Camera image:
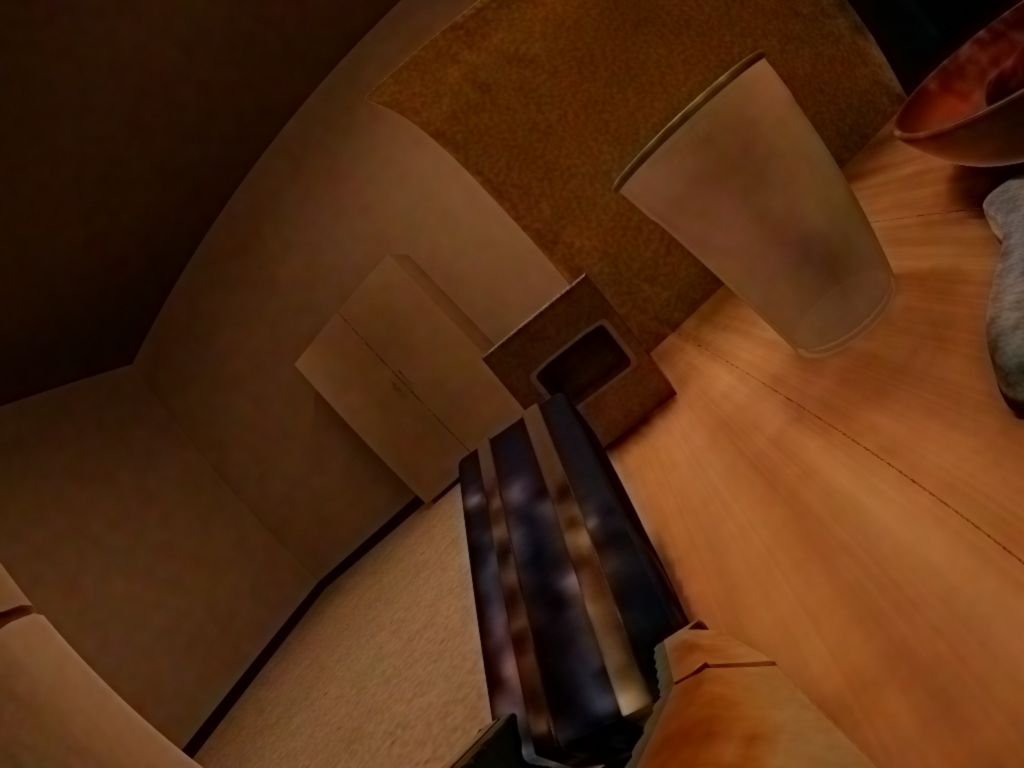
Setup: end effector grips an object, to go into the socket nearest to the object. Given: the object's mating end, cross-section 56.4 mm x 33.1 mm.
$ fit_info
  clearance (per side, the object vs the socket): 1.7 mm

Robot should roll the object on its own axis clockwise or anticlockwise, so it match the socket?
anticlockwise

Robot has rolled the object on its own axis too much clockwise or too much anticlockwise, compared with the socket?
clockwise

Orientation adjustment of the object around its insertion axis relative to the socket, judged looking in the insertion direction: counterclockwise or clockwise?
counterclockwise

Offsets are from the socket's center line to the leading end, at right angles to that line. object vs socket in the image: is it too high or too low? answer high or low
low

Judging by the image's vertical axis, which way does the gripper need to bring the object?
Up

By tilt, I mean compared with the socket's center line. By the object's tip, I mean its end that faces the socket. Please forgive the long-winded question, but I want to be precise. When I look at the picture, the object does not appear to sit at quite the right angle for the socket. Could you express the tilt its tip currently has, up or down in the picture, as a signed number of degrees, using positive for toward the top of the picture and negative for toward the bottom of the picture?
+13°

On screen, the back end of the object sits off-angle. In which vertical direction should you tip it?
Up

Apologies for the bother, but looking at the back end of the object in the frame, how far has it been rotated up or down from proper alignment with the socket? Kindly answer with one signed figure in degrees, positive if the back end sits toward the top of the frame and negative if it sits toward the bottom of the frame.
-13°

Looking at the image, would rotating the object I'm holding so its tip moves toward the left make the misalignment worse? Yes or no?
Yes

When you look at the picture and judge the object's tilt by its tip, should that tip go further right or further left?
The tip should go further right.

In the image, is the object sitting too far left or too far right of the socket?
Left
